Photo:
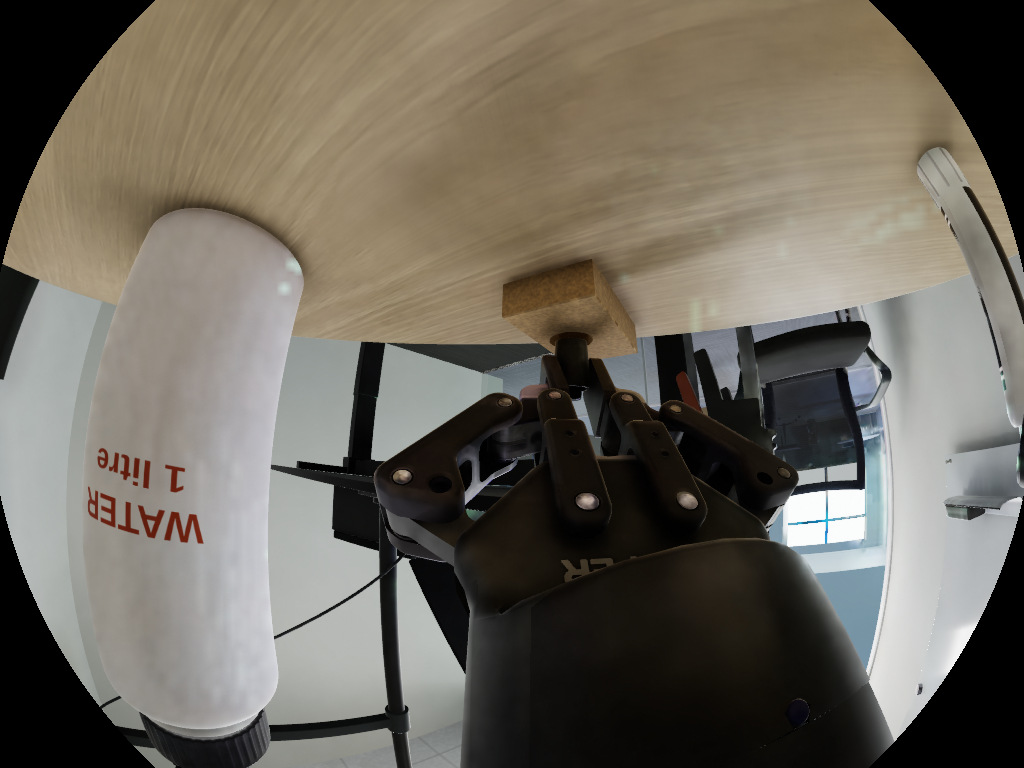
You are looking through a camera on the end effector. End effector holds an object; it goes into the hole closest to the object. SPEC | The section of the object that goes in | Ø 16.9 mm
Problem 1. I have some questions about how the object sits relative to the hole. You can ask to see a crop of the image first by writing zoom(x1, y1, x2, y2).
zoom(500, 270, 630, 400)
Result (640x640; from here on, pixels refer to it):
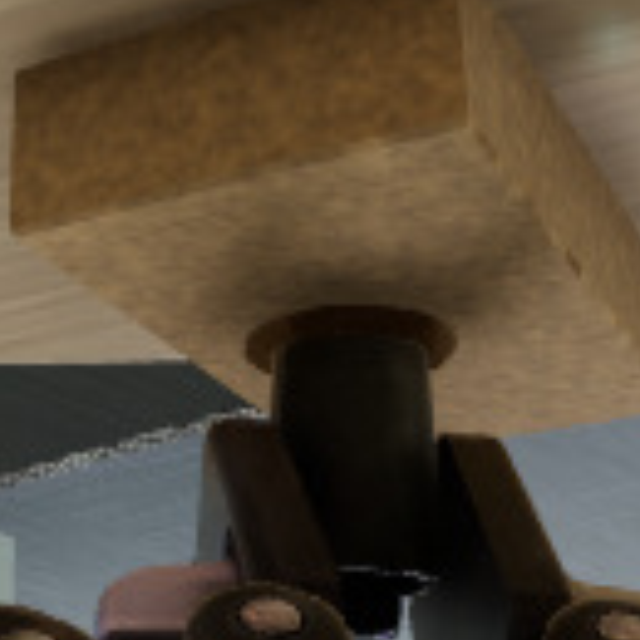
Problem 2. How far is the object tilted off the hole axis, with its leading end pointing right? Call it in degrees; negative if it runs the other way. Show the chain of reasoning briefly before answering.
Leading end at x=351, y=355
20 mm back along its center line: x=350, y=552
If it were straight, that would be at x=357, y=547
The difference has a component of 7.3 px left
At about 10.29 px/mm, that's 7.3 / 10.29 = 0.7 mm
Its tail end leans asin(0.7 / 20) = 2° that way, so its leading end points right
Answer: 2
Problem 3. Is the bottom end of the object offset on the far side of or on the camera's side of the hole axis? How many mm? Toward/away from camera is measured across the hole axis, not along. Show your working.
Leading end at x=351, y=355, hole at x=350, y=348
Gap along the axis ≈ 5.1 mm
Pushed straight in, it lands at x=349, y=308
Its miss has a component of 39.2 px towards the camera
Scale that way ≈ 3.79 px/mm
Offset = 39.2 / 3.79 = 10.3 mm
Answer: Camera's side, 10.3 mm
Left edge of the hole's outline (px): x=241, y=352
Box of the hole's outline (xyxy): [243, 304, 457, 386]
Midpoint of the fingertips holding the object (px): x=345, y=517
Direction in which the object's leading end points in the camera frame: [0.04, -0.98, 0.18]
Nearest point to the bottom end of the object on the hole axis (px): x=351, y=392
